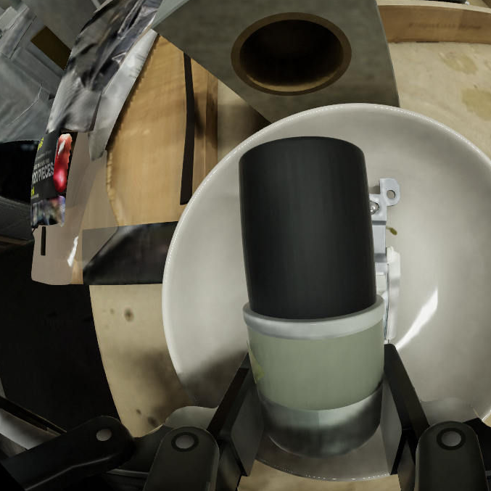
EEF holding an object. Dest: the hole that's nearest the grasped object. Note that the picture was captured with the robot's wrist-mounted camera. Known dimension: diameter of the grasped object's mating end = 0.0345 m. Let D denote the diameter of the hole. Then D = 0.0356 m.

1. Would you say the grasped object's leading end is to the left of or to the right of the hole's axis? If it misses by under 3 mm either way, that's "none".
none

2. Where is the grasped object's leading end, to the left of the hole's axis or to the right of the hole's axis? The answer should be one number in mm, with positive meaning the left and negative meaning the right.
0

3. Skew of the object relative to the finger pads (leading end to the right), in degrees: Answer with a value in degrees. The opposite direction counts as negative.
0

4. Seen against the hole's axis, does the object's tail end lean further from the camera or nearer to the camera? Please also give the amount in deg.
8° further

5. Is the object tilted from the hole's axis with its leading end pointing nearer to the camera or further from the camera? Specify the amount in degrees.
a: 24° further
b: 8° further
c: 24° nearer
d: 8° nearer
d

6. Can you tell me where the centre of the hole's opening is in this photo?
(291, 60)

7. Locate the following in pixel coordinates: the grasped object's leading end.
(300, 156)

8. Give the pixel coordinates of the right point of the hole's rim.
(344, 57)

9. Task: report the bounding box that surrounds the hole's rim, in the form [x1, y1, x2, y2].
[239, 19, 343, 91]

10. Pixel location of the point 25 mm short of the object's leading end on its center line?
(308, 248)

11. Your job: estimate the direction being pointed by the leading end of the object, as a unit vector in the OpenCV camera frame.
[-0.08, -1.00, 0.04]

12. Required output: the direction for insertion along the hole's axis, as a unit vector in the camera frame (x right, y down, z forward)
[-0.07, -0.98, 0.19]

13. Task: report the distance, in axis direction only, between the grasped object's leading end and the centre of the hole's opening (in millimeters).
37

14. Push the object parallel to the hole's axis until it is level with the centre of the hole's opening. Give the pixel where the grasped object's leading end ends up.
(291, 59)

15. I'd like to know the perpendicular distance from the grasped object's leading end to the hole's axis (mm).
0
